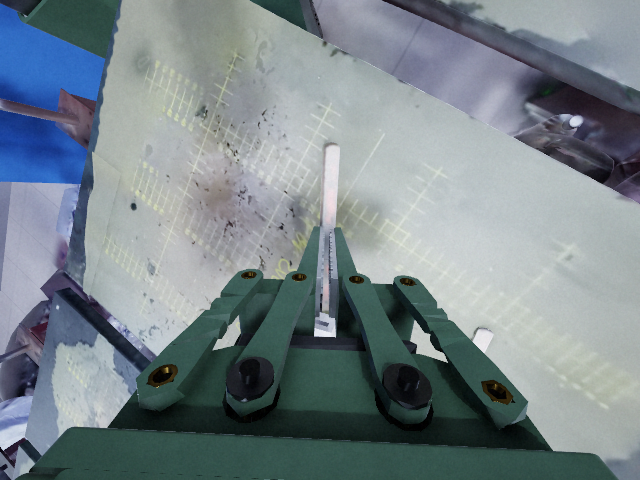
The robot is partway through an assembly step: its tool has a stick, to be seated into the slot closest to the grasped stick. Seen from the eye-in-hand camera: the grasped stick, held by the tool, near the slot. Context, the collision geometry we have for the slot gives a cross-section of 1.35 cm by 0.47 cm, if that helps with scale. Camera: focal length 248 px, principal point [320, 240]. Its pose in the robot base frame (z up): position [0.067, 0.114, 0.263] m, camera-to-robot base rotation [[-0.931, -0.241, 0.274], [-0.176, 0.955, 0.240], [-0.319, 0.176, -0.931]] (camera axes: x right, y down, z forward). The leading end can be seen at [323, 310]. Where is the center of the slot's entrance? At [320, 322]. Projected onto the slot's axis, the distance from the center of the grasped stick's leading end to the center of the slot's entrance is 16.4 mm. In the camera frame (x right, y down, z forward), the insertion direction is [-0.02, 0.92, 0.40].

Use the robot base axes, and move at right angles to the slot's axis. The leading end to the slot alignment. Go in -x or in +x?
+x
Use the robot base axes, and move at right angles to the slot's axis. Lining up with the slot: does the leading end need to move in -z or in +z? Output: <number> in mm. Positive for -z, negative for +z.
+3.6
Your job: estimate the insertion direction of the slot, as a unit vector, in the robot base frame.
[-0.09, 0.98, -0.20]
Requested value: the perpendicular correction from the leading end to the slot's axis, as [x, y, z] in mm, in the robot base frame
[3.1, -0.5, -3.6]
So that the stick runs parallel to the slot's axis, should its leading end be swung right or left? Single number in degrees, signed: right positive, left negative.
+1
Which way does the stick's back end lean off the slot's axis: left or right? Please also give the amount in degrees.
1 degree right
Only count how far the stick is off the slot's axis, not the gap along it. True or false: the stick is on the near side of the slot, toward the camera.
True
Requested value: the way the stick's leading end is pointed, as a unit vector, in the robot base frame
[-0.09, 0.98, -0.18]
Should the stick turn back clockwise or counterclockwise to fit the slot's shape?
clockwise
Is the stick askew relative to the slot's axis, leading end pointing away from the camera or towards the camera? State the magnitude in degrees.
1 degree towards
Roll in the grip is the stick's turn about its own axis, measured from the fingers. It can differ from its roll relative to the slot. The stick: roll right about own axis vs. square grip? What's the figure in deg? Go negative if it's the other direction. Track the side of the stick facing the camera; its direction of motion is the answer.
-1
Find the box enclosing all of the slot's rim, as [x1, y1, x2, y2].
[312, 319, 329, 326]
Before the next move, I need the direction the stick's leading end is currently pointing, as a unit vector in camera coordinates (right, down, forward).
[-0.03, 0.92, 0.38]
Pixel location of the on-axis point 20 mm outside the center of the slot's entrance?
[321, 303]
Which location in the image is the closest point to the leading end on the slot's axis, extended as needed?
[321, 307]
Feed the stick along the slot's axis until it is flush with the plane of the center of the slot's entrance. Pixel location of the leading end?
[322, 326]
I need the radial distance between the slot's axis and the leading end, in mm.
4.8
